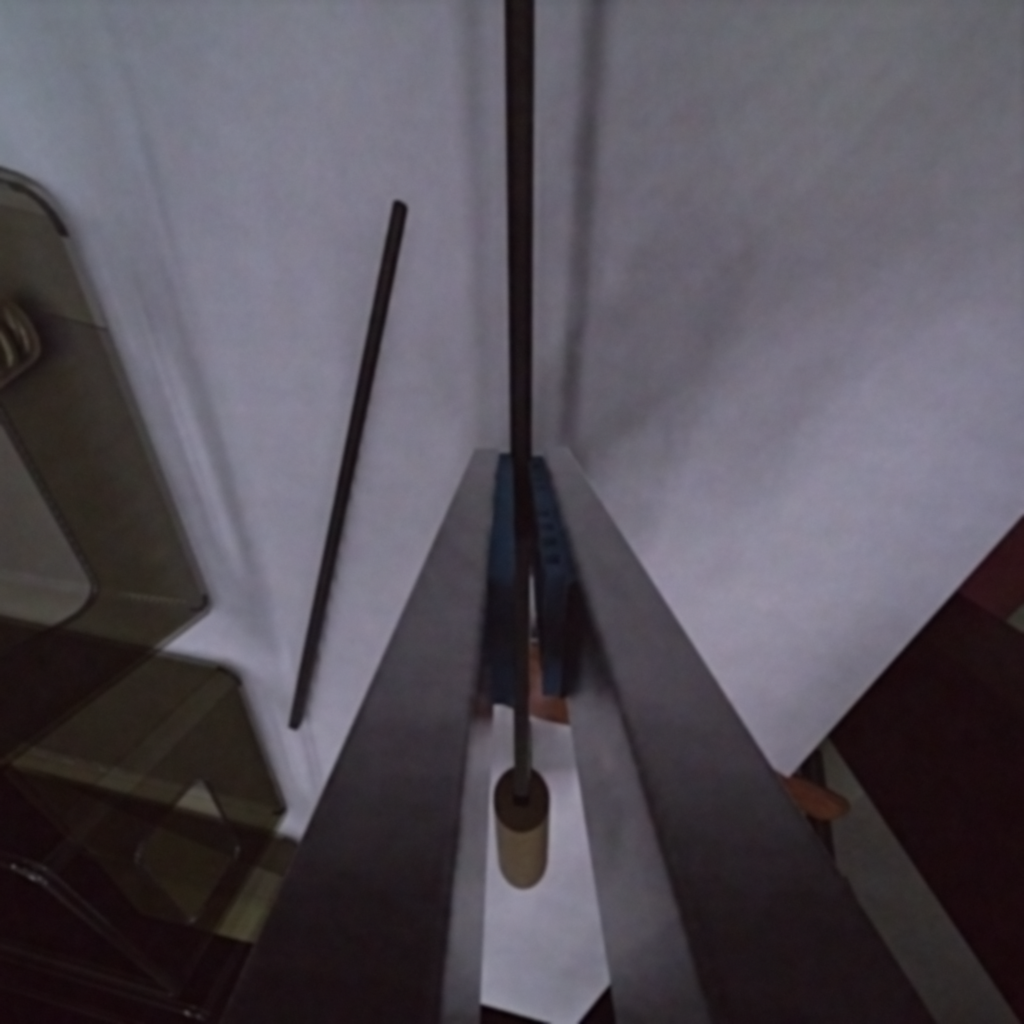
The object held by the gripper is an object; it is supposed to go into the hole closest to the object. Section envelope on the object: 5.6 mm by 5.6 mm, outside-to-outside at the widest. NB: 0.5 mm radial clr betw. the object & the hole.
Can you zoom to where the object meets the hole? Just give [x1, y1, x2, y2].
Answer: [480, 720, 580, 820]
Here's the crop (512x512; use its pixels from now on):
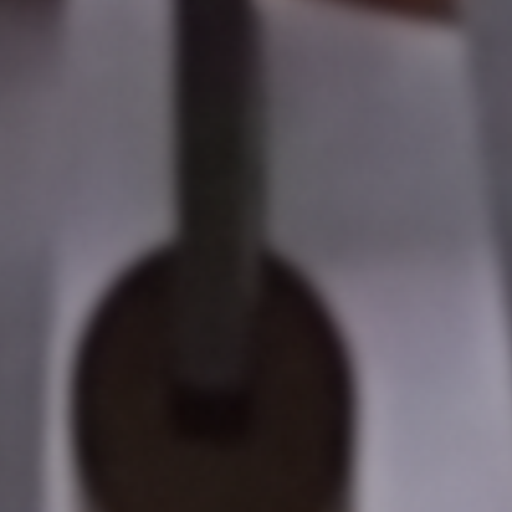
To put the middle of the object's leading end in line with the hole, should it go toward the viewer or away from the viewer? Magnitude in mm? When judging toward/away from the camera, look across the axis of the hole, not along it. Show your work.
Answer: Leading end at (215, 348), hole at (212, 391)
Gap along the axis ≈ 1.7 mm
Pushed straight in, it lands at (215, 360)
Its miss has a component of 31.2 px away from the viewer
Scale that way ≈ 15.17 px/mm
Offset = 31.2 / 15.17 = 2.1 mm
Final answer: 2.1 mm toward
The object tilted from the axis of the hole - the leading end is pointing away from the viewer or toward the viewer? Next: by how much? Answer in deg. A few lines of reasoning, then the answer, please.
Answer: If it were straight, the object would be seen about 26° from end-on
It's seen about 25° from end-on
Its tail end leans 26 - 25 = 1° toward the viewer, so its leading end points away from the viewer
Final answer: 1 deg away
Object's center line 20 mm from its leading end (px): (215, 199)
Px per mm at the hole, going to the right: 13.0
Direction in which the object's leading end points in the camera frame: [0.01, 0.90, 0.44]
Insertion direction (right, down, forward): [0.02, 0.90, 0.43]
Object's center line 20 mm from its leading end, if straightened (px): (211, 193)
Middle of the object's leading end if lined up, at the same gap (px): (211, 379)
